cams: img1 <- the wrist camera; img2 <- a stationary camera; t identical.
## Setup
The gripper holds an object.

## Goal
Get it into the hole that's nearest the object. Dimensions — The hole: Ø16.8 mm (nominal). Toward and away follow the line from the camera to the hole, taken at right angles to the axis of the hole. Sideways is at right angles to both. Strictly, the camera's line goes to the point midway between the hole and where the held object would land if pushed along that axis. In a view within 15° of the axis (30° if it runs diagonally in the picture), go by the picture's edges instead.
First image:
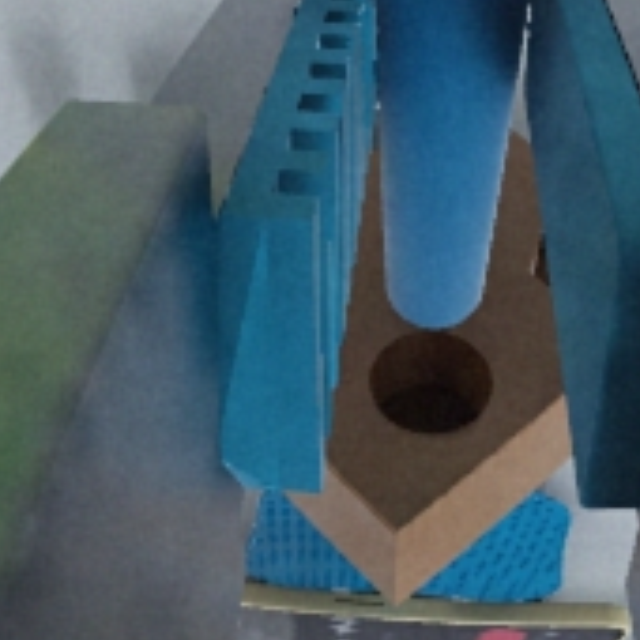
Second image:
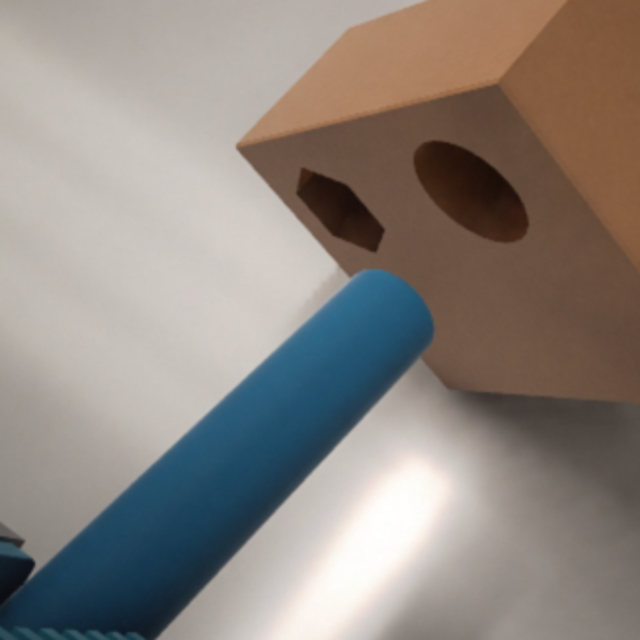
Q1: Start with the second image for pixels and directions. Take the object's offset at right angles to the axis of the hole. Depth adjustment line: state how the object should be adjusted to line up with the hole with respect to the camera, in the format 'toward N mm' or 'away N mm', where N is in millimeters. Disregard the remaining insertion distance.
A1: toward 4 mm

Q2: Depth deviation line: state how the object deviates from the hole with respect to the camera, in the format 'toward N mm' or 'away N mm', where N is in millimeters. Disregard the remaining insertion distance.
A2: away 4 mm

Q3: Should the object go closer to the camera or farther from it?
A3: Closer

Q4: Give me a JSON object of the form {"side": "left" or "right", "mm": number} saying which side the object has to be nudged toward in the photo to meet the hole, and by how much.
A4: {"side": "left", "mm": 2}

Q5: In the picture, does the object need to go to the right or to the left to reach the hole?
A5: It needs to go to the left.

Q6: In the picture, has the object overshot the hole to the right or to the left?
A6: It has overshot to the right.

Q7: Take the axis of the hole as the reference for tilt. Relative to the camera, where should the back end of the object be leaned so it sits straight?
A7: Away from the camera

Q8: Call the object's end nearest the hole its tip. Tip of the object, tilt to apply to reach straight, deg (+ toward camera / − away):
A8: 14°

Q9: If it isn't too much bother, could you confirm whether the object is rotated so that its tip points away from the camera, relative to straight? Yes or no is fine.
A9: Yes
